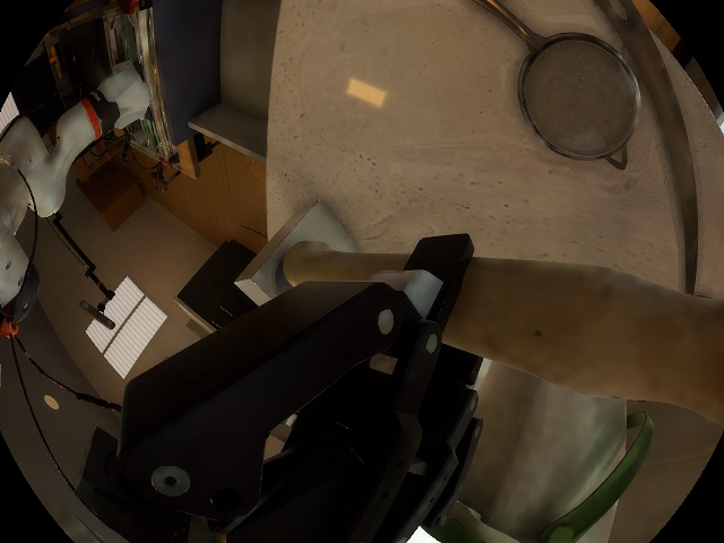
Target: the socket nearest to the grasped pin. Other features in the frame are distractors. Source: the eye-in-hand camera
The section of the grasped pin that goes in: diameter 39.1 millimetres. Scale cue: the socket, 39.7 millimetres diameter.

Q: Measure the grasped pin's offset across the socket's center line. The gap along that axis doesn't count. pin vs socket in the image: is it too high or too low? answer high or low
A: high
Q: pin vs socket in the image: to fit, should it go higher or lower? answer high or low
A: low
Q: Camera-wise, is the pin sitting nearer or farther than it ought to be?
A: nearer
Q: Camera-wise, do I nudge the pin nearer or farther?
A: farther
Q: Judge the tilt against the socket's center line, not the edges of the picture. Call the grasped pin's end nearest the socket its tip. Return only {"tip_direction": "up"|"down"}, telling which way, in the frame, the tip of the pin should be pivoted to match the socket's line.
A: {"tip_direction": "down"}
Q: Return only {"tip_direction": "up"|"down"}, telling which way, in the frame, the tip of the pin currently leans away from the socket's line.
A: {"tip_direction": "up"}
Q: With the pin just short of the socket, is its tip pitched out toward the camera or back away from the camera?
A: Back away from the camera
